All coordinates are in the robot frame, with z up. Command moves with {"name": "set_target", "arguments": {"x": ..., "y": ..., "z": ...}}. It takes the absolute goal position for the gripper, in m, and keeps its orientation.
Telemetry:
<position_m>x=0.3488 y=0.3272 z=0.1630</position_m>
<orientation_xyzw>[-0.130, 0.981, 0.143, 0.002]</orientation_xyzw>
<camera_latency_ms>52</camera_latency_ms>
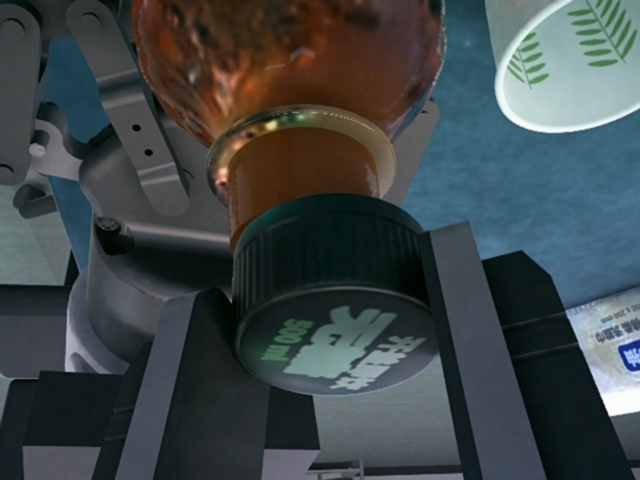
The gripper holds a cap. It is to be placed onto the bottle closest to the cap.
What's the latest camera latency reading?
52 ms
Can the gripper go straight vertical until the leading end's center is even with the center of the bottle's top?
{"name": "set_target", "arguments": {"x": 0.3488, "y": 0.3272, "z": 0.1600}}
